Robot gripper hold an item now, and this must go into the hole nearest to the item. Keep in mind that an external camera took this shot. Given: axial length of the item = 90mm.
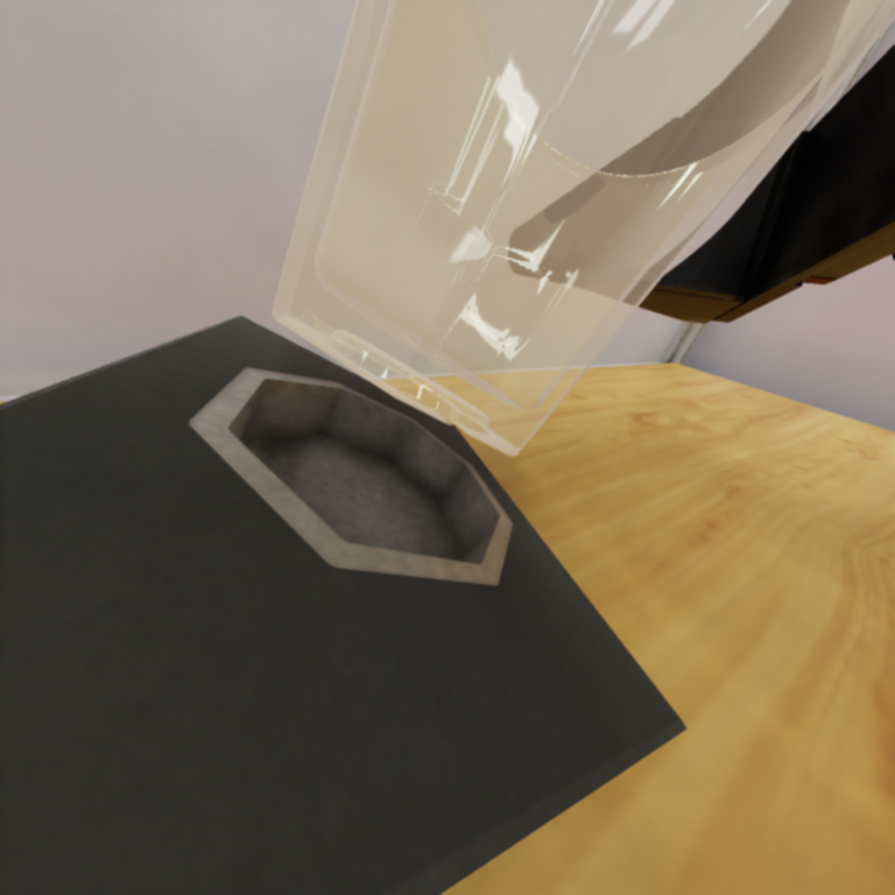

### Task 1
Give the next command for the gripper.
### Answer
Swing the item's back end 2° right and 5° closer to the camera, pivoting on its leading end. Shift the item 4 mm right and 2 mm closer to the camera. Then slide it straight in.
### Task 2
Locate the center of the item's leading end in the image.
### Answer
(413, 388)
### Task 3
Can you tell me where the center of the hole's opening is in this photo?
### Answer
(393, 453)
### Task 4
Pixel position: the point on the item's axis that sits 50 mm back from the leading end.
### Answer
(520, 190)
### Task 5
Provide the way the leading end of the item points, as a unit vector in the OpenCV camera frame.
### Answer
[-0.51, 0.84, 0.20]
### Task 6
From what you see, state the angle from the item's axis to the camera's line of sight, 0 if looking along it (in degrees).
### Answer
86°
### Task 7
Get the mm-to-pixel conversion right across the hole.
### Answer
3.7
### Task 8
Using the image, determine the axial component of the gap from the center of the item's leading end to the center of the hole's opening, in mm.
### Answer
18 mm
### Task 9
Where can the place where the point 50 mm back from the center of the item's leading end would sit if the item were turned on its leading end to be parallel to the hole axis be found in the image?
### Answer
(535, 183)
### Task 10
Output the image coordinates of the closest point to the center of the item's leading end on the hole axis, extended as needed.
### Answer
(427, 399)
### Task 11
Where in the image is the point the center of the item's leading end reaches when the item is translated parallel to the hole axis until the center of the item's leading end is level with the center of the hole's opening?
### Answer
(380, 441)
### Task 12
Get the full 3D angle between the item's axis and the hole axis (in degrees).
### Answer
6°
